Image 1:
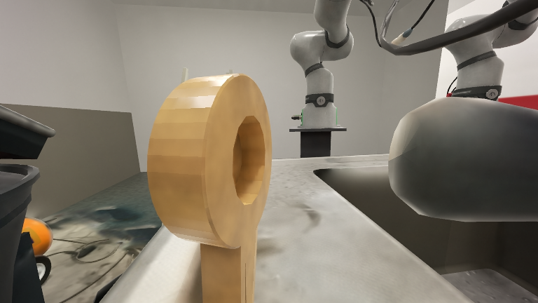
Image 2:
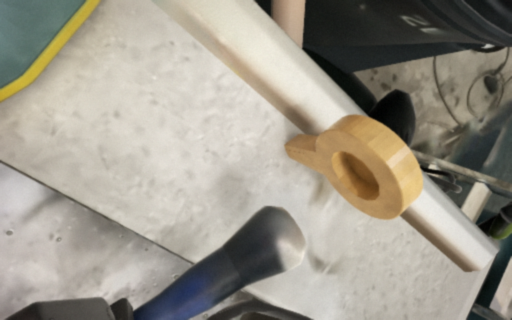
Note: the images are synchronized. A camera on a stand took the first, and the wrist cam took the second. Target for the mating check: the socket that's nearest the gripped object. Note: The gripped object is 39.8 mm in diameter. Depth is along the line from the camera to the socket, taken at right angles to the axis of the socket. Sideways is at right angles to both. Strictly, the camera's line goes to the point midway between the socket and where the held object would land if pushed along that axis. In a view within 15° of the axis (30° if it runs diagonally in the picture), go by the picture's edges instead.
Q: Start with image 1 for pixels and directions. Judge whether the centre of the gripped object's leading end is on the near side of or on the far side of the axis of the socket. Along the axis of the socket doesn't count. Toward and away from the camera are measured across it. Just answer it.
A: Near side

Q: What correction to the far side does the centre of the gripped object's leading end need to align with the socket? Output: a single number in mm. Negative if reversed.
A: 4

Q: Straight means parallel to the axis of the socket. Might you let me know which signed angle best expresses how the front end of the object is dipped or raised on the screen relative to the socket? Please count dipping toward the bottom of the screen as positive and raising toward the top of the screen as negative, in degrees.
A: -5°

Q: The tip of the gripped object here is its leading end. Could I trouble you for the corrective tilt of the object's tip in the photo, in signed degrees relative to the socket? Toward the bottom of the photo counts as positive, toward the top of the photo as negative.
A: +5°

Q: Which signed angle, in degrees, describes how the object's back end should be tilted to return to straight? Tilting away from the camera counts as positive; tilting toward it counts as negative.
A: +4°

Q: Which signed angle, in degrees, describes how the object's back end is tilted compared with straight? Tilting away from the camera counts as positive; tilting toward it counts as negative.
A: -4°

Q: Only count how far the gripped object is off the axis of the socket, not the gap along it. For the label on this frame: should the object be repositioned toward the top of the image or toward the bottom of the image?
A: Bottom
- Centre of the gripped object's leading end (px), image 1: [401, 154]
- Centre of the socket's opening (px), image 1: [252, 159]
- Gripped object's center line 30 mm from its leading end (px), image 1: [521, 166]
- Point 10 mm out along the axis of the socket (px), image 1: [273, 160]
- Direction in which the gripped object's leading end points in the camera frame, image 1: [-0.93, -0.12, 0.34]
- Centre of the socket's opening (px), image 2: [354, 176]
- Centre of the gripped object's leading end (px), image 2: [292, 227]
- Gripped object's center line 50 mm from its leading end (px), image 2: [219, 274]
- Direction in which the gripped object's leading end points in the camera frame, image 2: [0.85, -0.47, 0.25]
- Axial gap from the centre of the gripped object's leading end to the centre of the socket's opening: 58 mm
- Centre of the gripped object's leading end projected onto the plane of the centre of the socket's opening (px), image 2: [357, 173]
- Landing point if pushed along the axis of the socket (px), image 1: [249, 150]

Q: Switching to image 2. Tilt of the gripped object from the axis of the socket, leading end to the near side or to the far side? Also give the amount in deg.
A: Near side, 1°
